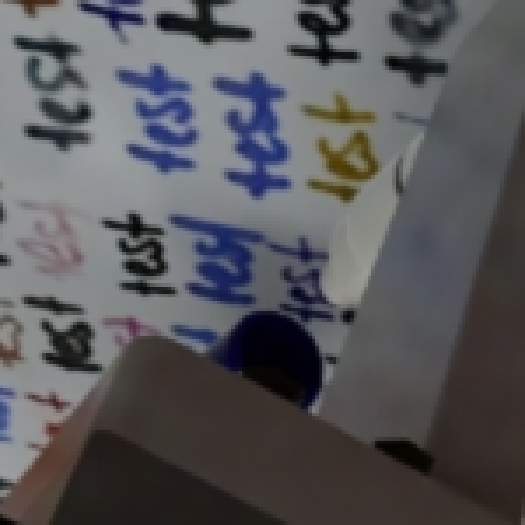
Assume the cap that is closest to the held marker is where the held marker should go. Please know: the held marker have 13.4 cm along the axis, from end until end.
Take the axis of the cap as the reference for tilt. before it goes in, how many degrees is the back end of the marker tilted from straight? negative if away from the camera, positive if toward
+16°
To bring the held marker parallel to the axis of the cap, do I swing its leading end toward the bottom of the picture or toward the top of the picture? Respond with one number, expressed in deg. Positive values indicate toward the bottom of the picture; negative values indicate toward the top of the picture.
0
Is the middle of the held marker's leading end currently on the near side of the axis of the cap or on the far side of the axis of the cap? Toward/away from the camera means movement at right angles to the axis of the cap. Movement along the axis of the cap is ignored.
Near side
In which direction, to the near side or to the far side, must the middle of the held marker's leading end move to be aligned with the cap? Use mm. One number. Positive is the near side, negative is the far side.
-2
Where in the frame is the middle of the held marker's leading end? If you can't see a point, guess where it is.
x=321, y=299
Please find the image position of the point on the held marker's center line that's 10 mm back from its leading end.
x=349, y=276
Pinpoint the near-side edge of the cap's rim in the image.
x=250, y=383
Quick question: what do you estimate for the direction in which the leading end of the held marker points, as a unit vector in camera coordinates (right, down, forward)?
[-0.46, 0.48, 0.75]
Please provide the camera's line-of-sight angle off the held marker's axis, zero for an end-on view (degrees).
28°
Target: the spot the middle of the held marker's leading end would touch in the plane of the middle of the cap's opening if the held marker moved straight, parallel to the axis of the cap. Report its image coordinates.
x=259, y=349
